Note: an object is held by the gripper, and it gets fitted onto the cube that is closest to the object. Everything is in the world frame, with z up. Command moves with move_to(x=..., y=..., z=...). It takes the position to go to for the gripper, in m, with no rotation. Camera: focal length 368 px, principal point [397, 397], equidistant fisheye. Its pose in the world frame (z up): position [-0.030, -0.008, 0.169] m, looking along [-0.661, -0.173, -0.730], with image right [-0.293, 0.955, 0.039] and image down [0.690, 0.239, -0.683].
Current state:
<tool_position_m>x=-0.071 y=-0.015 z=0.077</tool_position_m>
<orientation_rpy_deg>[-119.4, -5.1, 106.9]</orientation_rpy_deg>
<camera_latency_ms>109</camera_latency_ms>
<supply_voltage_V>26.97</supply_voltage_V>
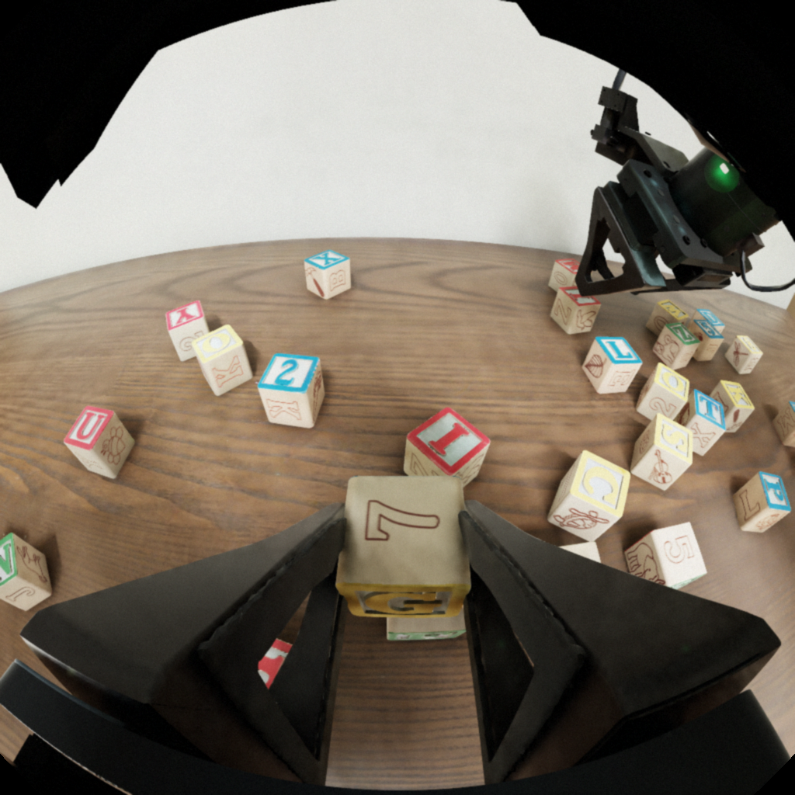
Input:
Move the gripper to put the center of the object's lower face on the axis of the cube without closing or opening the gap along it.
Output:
move_to(x=-0.073, y=-0.005, z=0.077)

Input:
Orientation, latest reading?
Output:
[-119.4, -5.1, 106.9]
